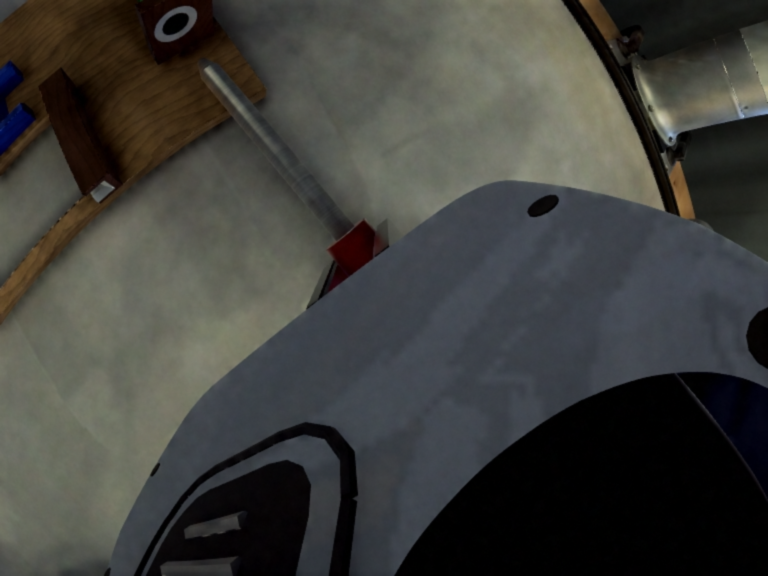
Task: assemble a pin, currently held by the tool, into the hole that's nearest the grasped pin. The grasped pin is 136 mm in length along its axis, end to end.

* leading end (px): [200, 60]
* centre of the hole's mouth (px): [175, 24]
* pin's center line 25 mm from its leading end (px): [232, 98]
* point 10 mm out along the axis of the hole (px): [184, 36]
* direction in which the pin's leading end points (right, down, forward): [-0.62, -0.74, -0.26]
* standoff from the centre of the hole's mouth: 28 mm
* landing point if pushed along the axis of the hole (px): [175, 23]

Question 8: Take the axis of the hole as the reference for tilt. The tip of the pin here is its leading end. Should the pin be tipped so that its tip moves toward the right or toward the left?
Its tip should move toward the right.

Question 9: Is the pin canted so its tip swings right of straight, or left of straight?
Left

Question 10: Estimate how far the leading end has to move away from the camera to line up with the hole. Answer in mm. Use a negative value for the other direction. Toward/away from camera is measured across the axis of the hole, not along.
1
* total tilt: 4°
